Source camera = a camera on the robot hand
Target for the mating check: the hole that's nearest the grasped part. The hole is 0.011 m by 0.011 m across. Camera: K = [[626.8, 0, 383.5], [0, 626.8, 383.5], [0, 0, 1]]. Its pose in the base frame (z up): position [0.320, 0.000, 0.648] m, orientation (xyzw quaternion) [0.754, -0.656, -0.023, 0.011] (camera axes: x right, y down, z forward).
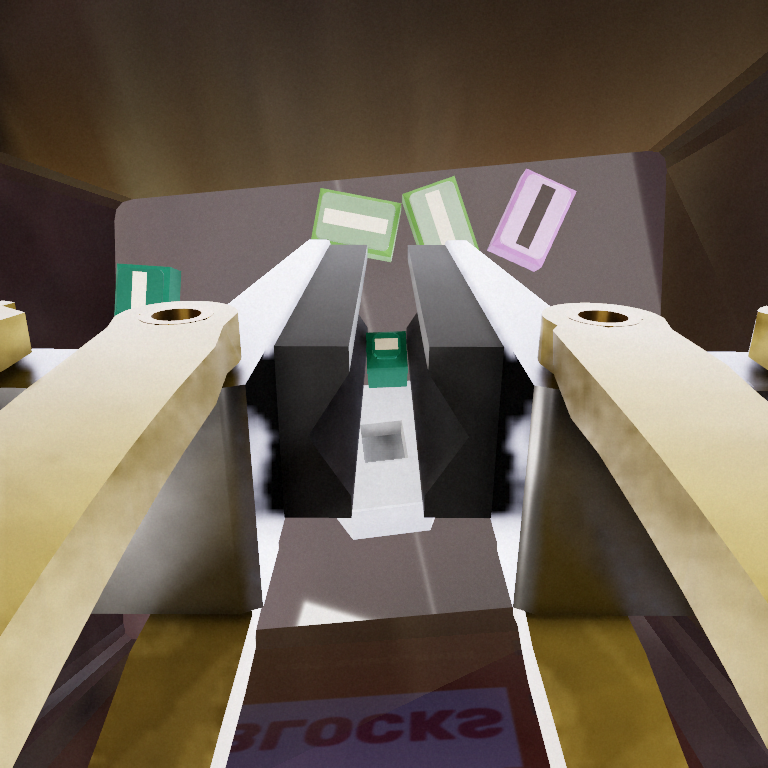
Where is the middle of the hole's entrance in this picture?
(383, 441)
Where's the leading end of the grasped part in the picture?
(386, 370)
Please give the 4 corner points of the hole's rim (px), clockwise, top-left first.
(360, 424), (401, 420), (408, 457), (364, 462)
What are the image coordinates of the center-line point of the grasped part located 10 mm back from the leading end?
(386, 348)
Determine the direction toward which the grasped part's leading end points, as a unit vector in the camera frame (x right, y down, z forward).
[0.01, 0.40, 0.92]
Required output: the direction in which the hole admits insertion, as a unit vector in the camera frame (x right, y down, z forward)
[-0.01, 0.55, 0.83]
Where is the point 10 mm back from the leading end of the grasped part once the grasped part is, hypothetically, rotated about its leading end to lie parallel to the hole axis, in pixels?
(387, 340)
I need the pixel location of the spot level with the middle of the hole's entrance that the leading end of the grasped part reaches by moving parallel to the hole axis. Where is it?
(385, 447)
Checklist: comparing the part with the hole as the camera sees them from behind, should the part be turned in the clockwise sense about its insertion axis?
No
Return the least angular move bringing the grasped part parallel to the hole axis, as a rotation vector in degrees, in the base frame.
[0, 10, -1]
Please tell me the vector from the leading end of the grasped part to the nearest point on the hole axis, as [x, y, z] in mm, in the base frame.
[1.3, 0.5, -1.0]
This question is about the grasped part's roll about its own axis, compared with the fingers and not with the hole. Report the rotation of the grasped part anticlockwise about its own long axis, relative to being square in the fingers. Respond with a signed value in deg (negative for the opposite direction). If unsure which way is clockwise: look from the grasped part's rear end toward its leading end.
3
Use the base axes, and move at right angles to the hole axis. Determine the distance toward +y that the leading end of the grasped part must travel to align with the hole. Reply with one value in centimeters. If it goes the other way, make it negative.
0.05
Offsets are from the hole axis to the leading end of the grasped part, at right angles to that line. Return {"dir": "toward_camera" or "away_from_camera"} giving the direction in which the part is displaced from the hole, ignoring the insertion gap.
{"dir": "toward_camera"}
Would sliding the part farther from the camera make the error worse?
No
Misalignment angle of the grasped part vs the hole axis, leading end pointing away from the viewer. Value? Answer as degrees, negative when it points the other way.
10
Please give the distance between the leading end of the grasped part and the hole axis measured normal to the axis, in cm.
0.17 cm
